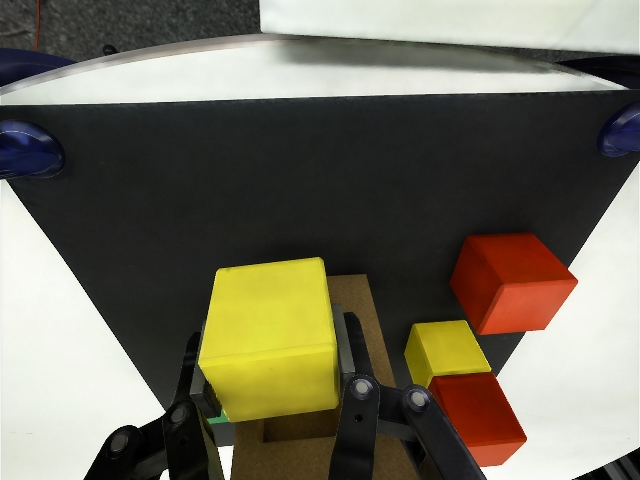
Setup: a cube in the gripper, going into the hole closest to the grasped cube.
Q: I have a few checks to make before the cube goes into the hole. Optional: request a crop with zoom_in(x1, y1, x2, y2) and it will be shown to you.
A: zoom_in(210, 210, 480, 480)
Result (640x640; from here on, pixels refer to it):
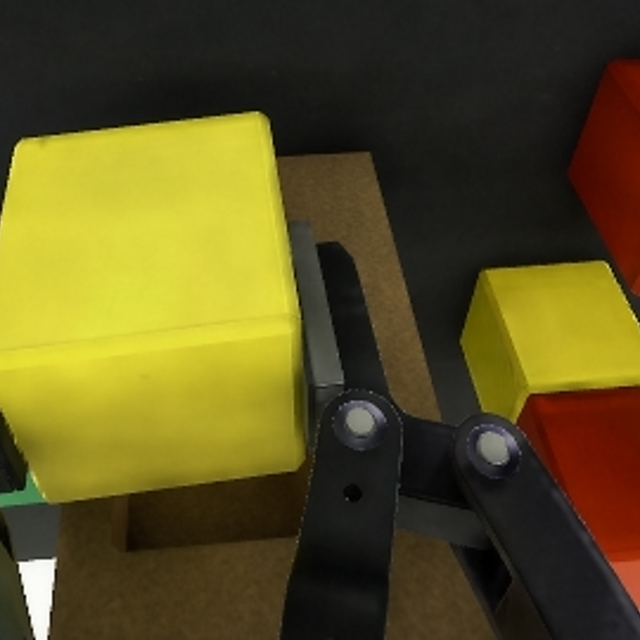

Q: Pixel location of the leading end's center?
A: (173, 369)

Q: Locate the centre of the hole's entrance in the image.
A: (232, 417)

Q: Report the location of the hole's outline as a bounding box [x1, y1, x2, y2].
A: [110, 310, 366, 553]

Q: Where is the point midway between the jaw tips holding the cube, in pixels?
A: (156, 249)

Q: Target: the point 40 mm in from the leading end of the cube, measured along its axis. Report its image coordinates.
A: (144, 250)

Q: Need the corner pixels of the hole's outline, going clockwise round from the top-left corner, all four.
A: (123, 324), (328, 310), (366, 531), (110, 553)

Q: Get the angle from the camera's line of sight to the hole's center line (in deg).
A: 27°

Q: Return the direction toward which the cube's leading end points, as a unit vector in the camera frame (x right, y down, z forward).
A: [0.06, 0.77, 0.63]

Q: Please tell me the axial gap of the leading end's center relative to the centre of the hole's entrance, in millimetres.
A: 23.2 mm

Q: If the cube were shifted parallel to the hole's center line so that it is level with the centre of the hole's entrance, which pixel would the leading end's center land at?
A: (179, 423)

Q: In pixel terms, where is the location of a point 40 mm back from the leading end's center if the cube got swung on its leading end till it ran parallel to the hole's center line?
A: (159, 250)

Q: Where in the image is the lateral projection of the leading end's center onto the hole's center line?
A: (231, 363)

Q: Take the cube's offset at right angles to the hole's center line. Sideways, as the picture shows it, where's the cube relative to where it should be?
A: Too far left

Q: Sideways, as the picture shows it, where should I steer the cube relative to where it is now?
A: Further right

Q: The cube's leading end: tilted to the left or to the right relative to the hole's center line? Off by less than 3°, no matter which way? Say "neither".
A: Right

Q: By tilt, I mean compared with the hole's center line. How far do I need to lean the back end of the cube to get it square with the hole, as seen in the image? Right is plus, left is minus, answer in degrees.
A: 4°

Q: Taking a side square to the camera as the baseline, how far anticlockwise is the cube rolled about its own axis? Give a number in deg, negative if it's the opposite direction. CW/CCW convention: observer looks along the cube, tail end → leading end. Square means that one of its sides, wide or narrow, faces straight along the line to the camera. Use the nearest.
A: -12
